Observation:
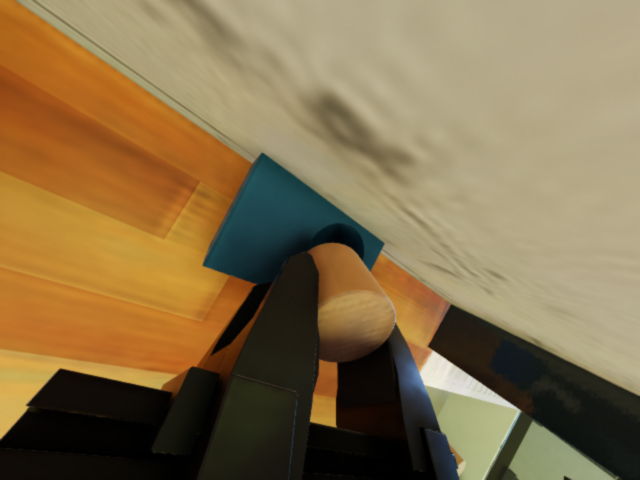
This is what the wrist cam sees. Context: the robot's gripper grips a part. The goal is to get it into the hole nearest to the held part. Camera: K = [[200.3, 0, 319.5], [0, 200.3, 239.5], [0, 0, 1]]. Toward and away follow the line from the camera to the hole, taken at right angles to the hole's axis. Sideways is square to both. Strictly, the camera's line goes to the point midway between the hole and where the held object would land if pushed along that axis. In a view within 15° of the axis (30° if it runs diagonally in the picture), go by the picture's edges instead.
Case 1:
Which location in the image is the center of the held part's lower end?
(328, 273)
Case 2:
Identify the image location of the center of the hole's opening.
(336, 255)
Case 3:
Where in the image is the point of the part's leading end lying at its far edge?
(351, 288)
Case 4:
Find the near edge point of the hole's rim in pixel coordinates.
(312, 238)
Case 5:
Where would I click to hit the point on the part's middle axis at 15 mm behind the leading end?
(337, 297)
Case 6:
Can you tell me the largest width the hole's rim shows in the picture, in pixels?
66 px
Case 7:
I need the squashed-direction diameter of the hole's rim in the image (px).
55 px
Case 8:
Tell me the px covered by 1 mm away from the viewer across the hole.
1.9
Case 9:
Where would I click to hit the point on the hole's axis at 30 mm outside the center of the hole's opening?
(383, 282)
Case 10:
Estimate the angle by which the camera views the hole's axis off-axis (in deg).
34°
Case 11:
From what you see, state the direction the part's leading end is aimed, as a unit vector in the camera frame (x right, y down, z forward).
[-0.18, -0.42, 0.89]
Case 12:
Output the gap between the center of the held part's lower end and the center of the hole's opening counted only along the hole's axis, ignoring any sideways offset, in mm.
5 mm
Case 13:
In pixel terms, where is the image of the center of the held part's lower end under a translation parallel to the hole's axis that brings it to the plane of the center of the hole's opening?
(322, 268)
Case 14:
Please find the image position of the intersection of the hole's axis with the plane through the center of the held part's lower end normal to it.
(343, 259)
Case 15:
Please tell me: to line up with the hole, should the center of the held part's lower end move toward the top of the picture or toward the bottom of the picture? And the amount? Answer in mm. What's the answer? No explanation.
Up, 8 mm
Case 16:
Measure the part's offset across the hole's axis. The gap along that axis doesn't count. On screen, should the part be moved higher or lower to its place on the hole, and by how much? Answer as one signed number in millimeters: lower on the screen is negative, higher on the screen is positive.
+8 mm
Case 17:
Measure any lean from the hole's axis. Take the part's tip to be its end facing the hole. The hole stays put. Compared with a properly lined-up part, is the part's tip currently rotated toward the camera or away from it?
The tip is rotated 3° away from the camera.
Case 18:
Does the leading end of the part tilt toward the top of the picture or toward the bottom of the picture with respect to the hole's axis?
Up
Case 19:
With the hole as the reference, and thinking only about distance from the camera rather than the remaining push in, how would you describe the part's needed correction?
Further from the camera
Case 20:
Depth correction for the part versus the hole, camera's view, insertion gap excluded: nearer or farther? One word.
farther
